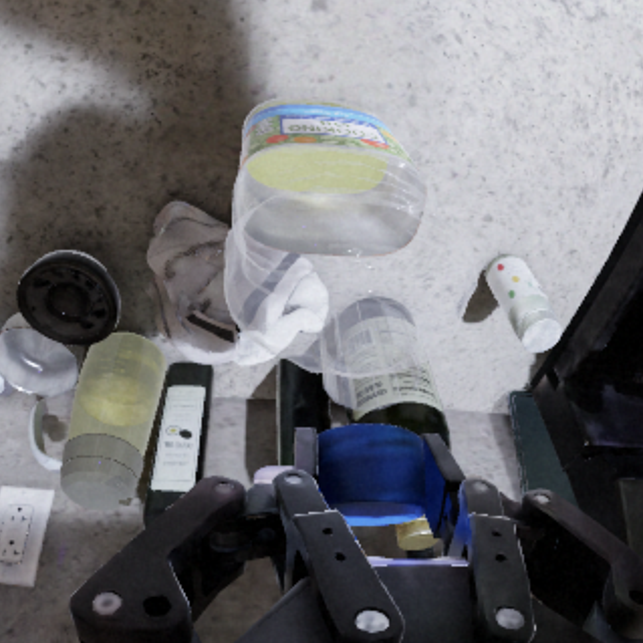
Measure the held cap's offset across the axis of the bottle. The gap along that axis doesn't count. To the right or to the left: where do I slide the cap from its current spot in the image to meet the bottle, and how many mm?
To the right, 6.6 mm
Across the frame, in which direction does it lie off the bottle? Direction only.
left
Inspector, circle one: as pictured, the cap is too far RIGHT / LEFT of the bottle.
Left
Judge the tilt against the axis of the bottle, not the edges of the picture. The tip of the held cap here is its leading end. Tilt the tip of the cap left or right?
Left
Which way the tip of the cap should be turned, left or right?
It should be turned to the left.
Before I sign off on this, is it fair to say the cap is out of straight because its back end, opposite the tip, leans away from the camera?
Yes
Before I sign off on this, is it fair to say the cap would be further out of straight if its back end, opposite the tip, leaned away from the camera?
Yes
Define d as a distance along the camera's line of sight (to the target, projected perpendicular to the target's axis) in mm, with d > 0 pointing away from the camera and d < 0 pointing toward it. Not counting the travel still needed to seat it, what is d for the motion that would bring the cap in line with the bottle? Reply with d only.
-15.6
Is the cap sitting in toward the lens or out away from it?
out
